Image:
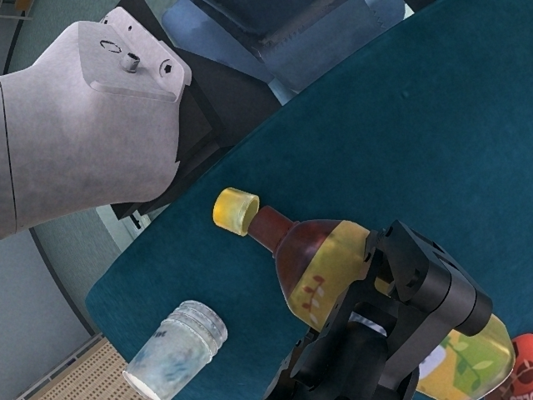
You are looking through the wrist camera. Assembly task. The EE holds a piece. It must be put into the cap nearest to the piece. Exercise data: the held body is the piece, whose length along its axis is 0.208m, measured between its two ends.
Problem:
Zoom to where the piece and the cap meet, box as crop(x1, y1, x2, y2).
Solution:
crop(210, 170, 390, 350)
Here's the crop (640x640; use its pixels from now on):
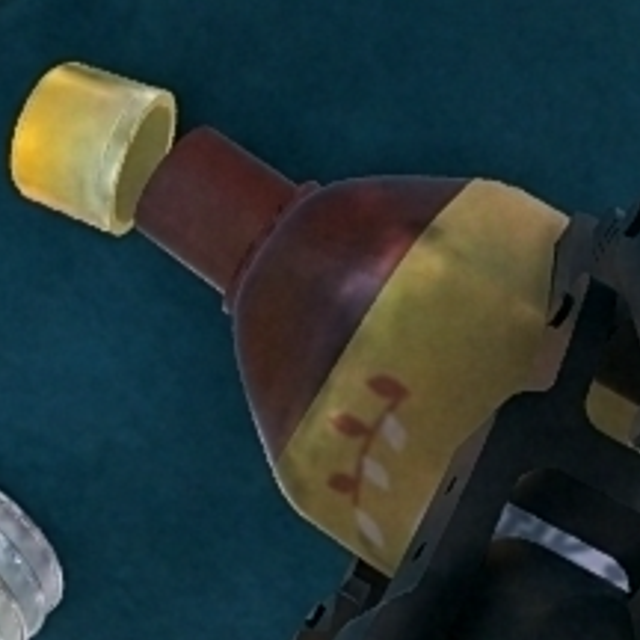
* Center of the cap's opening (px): (143, 164)
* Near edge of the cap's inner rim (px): (125, 157)
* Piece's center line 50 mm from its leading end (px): (387, 322)
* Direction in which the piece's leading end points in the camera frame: [-0.78, -0.51, 0.36]
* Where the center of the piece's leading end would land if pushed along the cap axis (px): (138, 165)
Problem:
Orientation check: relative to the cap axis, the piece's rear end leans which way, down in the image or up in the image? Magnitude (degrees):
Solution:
Down, 14°
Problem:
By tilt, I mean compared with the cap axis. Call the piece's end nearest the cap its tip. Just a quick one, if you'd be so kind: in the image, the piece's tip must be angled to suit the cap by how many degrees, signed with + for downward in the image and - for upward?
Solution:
+14°
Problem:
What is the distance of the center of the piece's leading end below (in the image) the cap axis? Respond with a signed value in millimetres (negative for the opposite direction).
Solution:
0.6
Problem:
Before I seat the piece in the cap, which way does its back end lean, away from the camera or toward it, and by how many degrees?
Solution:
Toward the camera, by 6 degrees.
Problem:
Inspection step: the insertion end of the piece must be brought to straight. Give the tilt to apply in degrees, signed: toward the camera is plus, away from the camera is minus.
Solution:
6°
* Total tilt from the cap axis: 15°
